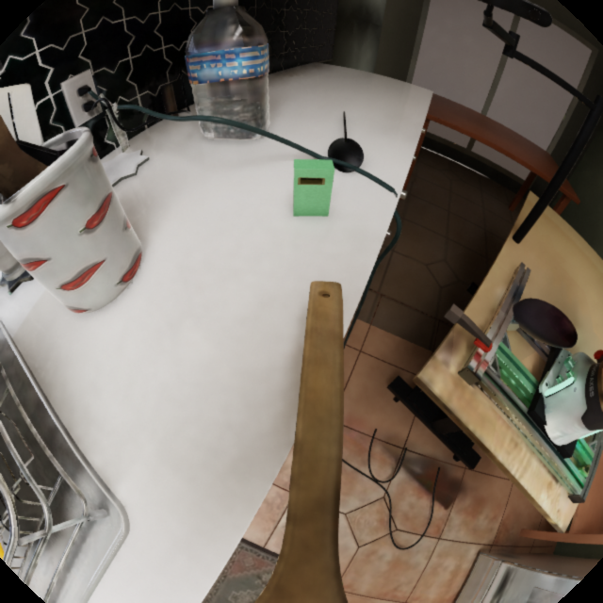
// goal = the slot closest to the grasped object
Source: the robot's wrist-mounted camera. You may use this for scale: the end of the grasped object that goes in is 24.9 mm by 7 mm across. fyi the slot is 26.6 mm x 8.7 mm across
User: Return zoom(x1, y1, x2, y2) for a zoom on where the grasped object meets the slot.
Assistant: zoom(190, 100, 470, 380)
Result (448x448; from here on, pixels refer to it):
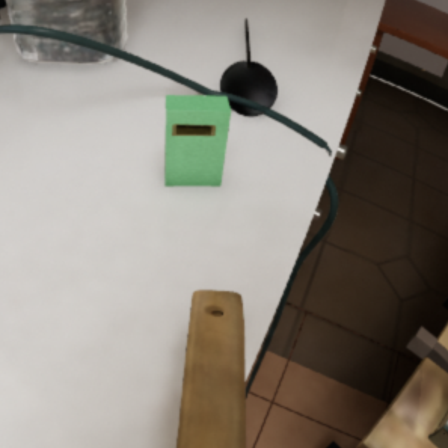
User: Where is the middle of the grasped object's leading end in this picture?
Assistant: (216, 295)
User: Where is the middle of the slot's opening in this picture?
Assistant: (194, 130)
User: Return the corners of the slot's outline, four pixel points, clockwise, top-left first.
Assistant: (176, 125), (212, 125), (211, 135), (175, 134)
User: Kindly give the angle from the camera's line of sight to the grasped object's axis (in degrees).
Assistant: 29.5°
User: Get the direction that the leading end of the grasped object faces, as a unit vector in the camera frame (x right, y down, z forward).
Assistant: [0.09, -0.55, 0.83]
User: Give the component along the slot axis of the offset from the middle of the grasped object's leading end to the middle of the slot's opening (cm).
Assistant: 15.3 cm
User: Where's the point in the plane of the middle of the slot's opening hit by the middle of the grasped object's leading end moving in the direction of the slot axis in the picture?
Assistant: (194, 126)
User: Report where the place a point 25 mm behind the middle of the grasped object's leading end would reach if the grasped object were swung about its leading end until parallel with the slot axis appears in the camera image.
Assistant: (221, 338)
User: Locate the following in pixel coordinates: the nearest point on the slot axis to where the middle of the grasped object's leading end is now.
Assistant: (216, 299)
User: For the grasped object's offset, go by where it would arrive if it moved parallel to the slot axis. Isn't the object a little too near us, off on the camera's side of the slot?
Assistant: Yes
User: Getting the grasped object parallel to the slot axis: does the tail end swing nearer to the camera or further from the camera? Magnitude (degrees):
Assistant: further, 26.6°
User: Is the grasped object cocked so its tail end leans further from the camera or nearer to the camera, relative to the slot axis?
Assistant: nearer
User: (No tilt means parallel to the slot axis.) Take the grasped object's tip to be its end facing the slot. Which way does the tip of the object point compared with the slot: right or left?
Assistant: Right
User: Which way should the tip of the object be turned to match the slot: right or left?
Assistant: Left
